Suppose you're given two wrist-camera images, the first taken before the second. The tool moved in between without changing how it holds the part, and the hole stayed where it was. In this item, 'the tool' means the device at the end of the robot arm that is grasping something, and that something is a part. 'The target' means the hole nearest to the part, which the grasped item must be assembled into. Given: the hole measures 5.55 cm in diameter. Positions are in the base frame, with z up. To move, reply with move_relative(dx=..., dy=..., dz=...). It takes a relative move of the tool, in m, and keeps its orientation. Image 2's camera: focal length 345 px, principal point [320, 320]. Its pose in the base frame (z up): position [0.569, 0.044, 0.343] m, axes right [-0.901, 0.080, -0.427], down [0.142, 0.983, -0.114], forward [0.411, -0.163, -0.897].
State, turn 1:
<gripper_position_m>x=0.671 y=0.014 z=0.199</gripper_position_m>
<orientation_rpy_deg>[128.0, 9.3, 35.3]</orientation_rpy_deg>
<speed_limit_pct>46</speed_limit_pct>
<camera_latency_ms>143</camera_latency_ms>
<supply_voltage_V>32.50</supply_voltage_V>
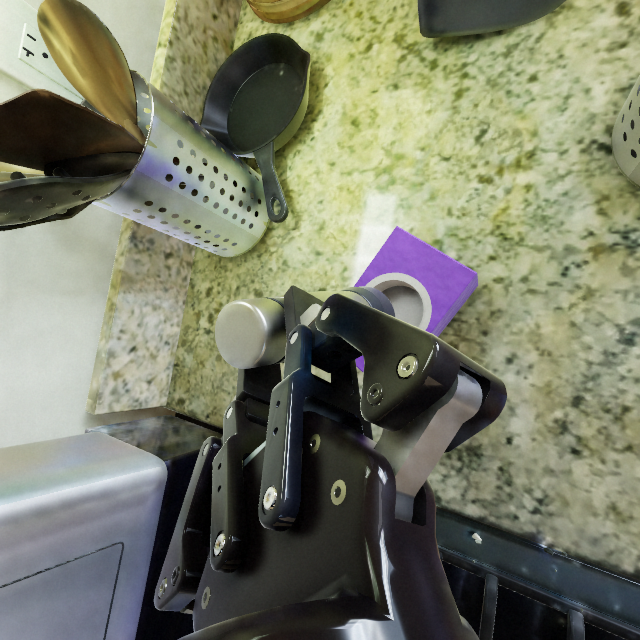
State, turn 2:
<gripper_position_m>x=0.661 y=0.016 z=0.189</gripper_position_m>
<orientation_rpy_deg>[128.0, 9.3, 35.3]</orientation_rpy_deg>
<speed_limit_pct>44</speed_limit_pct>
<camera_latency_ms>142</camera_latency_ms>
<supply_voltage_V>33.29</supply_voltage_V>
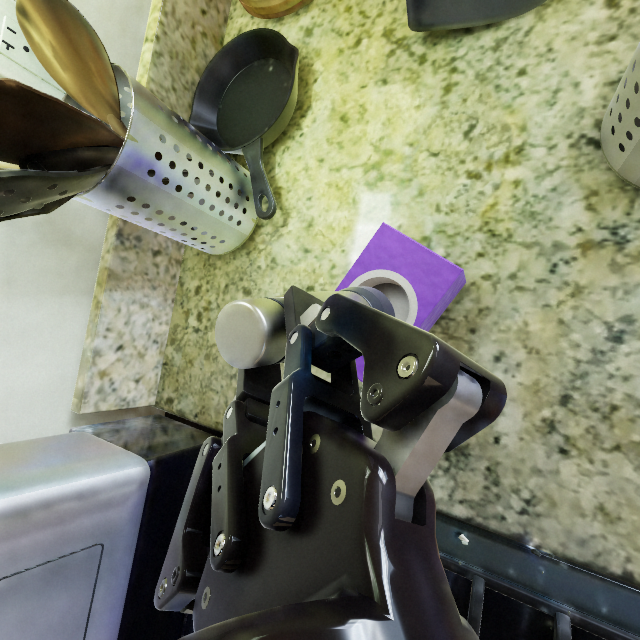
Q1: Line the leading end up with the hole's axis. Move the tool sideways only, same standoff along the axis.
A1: move_relative(dx=-0.003, dy=-0.014, dz=0.000)
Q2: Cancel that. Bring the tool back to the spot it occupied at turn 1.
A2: move_relative(dx=0.010, dy=-0.002, dz=0.010)
